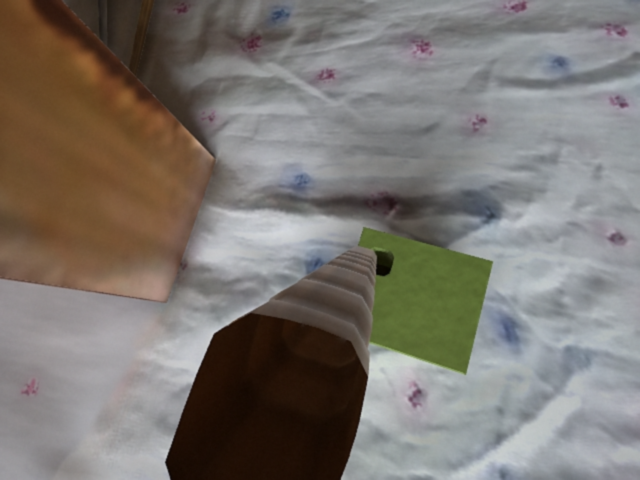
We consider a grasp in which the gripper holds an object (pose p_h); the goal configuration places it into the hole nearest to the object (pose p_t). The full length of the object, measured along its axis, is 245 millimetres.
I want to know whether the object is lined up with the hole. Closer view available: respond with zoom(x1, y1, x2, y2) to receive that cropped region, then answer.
zoom(310, 180, 440, 310)
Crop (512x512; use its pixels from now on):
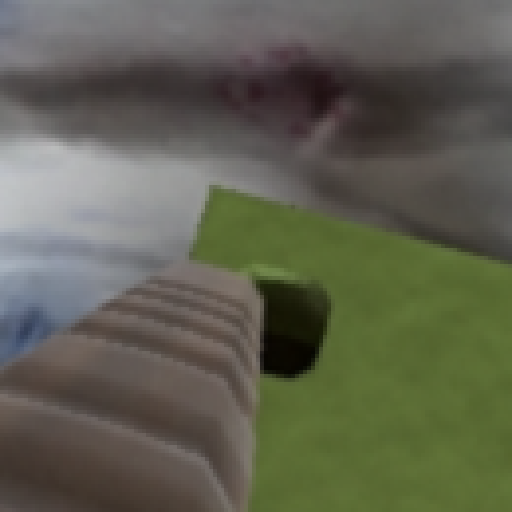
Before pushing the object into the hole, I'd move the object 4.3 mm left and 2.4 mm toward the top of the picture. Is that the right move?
Not yet. That move goes the wrong way. Swing the object's rear end 14.5° toward the top of the picture, pivoting on its lower end. Move the object 4.3 mm right and 2.4 mm toward the top of the picture. Then guide it straight in.
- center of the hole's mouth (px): [272, 320]
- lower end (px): [201, 318]
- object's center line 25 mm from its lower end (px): [179, 357]
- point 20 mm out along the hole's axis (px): [266, 263]
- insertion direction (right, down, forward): [0.16, 0.23, 0.96]
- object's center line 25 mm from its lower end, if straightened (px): [171, 227]
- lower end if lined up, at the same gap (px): [268, 279]
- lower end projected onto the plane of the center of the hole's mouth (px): [214, 355]
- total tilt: 14.5°
